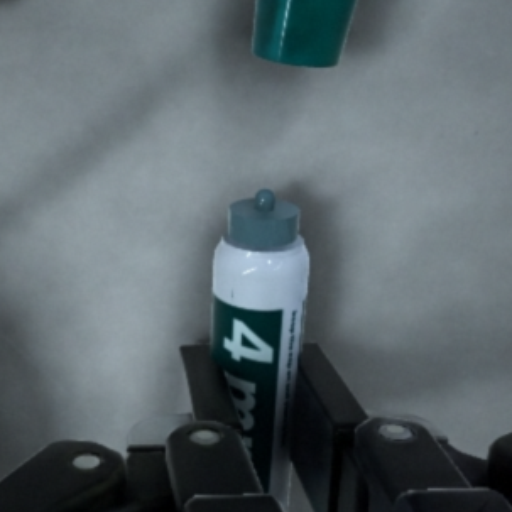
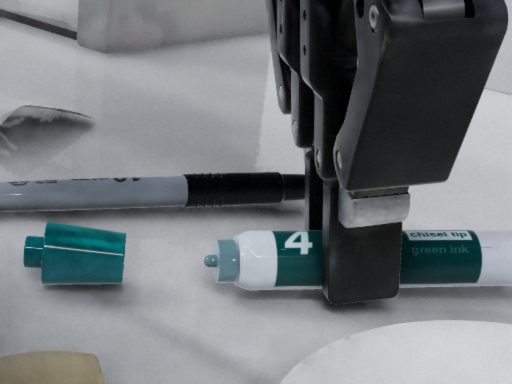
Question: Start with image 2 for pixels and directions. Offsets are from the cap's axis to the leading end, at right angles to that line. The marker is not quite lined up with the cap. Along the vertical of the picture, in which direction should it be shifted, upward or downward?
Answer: Downward

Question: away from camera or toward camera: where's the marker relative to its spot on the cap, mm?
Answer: toward camera, 1.7 mm

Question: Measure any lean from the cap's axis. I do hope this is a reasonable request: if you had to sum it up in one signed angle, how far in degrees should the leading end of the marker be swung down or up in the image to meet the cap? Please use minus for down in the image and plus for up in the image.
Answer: +5°

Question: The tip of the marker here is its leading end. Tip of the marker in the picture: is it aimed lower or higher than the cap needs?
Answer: lower

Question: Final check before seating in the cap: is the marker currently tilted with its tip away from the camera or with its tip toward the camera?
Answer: It is tilted with its tip 5° toward the camera.
